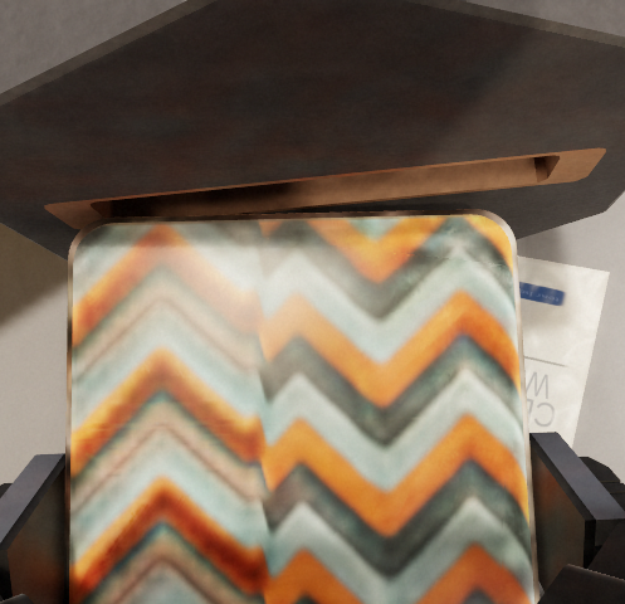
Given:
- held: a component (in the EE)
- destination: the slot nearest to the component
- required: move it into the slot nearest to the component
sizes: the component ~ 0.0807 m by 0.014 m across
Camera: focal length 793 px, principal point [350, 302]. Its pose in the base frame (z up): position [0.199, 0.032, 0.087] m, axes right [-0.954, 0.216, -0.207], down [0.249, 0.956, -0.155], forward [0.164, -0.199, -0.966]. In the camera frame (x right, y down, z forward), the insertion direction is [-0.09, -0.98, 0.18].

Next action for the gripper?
Swing the component's back end 3 degrees right and 2 degrees to the near side, pivoting on its leading end. Turn it 5 degrees counterclockwise, as seen from its back end. Move the component 6 mm right and 8 mm to the near side. Then guide it straight in.

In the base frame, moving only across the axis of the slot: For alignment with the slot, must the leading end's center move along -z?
no

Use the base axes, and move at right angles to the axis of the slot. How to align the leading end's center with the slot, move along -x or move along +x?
-x

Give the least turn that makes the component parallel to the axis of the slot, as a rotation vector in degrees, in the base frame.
[2, 0, 4]

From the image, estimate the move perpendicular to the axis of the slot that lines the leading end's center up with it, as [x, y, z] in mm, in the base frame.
[-7.6, 1.0, 6.3]

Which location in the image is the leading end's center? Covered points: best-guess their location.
[295, 219]

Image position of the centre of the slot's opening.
[325, 192]

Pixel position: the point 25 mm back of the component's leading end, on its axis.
[298, 353]

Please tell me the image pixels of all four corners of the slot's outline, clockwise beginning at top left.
[86, 202], [562, 154], [545, 182], [114, 225]

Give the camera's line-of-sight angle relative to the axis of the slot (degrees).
72

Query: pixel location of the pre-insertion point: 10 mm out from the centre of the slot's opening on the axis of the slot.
[330, 246]

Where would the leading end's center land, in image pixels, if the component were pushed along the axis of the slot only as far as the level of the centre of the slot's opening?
[294, 207]

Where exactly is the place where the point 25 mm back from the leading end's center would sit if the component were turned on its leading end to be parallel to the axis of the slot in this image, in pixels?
[306, 352]
